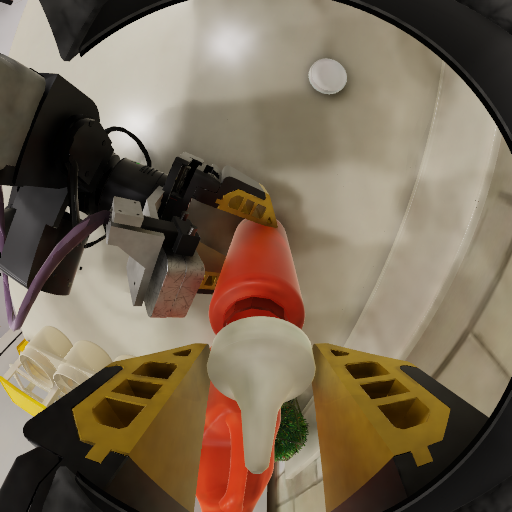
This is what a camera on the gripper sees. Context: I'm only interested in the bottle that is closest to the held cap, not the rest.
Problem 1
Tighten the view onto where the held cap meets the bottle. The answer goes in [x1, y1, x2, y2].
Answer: [60, 200, 370, 510]
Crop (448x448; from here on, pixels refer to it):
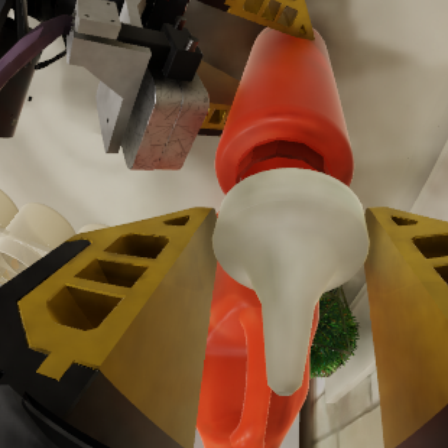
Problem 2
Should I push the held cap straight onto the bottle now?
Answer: No. Move the held cap 3 mm left and 12 mm away from the camera. Then slide it straight on.
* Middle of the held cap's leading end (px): (291, 222)
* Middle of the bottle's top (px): (282, 194)
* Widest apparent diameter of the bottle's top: 97 px
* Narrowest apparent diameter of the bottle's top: 73 px
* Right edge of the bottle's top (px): (331, 194)
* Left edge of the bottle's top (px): (234, 191)
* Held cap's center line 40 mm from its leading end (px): (285, 352)
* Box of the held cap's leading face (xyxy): [219, 164, 363, 267]
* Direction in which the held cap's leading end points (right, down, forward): [0.04, -0.38, 0.92]
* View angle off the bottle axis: 41°
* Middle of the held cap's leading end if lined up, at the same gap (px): (280, 249)
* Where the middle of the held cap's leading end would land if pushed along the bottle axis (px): (292, 168)
